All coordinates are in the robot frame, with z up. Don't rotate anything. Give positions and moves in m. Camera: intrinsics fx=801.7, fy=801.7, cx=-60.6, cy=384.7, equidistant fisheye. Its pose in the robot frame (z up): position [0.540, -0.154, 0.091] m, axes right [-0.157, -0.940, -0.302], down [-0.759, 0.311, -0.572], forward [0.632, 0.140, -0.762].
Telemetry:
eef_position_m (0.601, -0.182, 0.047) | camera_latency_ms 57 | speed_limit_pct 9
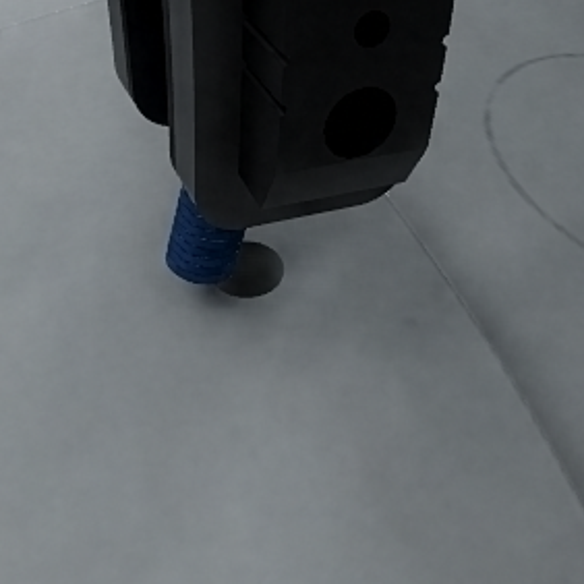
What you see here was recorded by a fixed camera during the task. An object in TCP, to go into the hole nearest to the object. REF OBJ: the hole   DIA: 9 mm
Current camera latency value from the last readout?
57 ms
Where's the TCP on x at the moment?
0.601 m
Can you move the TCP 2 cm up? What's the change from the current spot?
(0.000, 0.000, 0.020)
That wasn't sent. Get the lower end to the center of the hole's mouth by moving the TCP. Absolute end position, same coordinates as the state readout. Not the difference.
(0.601, -0.188, 0.044)
